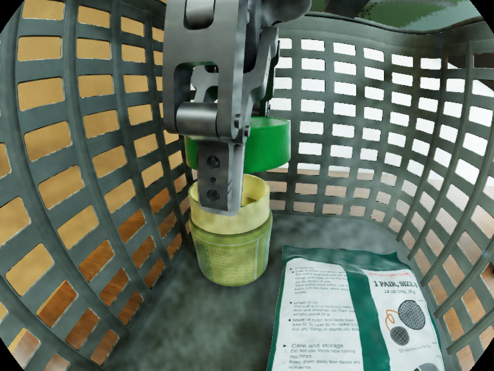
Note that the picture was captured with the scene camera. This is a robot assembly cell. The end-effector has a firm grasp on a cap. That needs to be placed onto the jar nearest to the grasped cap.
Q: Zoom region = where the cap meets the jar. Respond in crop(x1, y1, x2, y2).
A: crop(170, 120, 340, 290)
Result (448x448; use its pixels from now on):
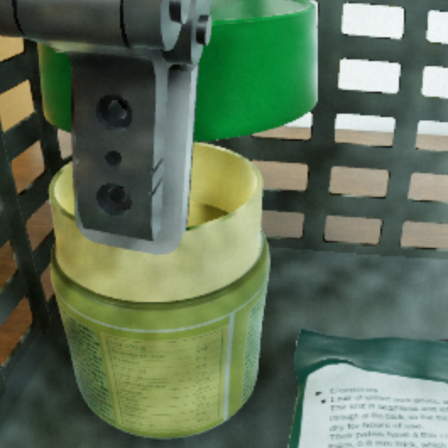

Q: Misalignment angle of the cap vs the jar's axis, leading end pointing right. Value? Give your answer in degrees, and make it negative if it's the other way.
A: +2

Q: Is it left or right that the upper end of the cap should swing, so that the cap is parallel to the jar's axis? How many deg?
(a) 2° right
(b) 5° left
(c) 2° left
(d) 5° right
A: a

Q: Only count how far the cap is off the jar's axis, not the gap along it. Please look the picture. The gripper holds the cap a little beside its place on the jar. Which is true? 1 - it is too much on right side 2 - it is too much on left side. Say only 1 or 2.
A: 1

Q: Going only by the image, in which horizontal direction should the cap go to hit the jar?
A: Leftward

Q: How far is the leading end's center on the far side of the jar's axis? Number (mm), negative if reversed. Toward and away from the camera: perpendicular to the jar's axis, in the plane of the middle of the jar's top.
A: -9.2

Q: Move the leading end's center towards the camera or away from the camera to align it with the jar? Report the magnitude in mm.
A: 9.2 mm away

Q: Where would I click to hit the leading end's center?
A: (180, 94)

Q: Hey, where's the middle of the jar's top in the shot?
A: (155, 178)

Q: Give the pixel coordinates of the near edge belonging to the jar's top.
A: (154, 235)

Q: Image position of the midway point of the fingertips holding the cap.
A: (174, 166)

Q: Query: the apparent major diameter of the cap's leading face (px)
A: 274

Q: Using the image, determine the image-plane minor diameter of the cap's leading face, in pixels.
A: 79

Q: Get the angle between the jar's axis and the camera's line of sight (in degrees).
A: 65

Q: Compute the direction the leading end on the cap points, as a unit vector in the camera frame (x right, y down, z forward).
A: [0.04, 0.91, 0.42]

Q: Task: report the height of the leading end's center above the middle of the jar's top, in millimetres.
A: 27.4

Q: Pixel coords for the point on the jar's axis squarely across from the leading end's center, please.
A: (151, 85)

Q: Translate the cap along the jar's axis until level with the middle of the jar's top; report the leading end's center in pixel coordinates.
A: (182, 191)

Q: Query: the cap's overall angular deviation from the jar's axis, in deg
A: 2
